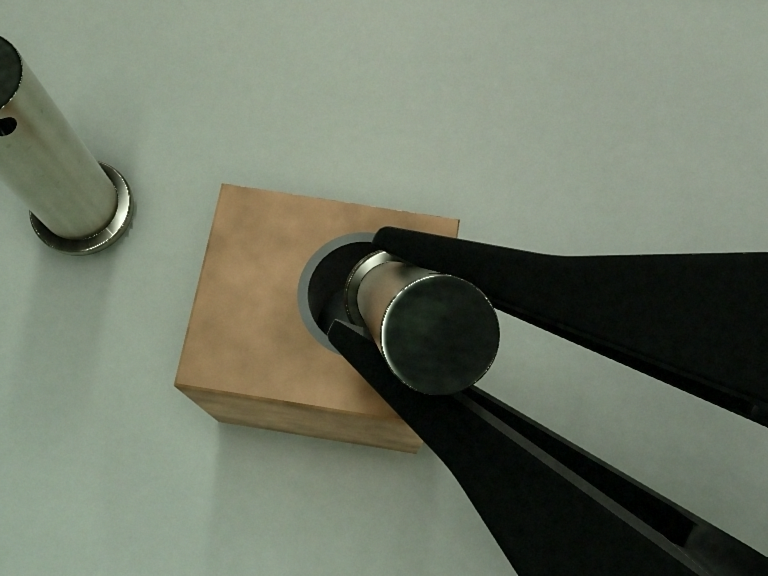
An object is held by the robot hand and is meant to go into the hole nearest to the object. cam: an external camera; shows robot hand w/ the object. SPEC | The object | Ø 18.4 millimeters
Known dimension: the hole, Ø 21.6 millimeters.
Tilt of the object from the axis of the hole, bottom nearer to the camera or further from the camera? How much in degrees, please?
21° further

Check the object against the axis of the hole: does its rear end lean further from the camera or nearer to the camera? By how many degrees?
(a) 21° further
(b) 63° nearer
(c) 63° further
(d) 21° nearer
d

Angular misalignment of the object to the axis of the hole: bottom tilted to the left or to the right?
Left

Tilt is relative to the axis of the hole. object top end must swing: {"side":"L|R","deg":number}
{"side":"L","deg":4}

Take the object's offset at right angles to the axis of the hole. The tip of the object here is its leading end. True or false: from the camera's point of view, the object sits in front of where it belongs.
True

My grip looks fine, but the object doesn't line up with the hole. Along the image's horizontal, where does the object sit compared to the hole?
To the right of it.

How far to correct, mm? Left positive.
6 mm
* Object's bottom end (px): (392, 297)
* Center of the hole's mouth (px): (363, 294)
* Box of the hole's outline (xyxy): [307, 242, 419, 348]
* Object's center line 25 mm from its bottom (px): (405, 308)
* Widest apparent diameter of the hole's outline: 112 px
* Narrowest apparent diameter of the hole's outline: 106 px
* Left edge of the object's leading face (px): (343, 295)
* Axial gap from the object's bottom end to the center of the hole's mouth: 4 mm
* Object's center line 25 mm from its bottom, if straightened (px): (396, 251)
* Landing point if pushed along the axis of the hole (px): (391, 302)
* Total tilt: 21°
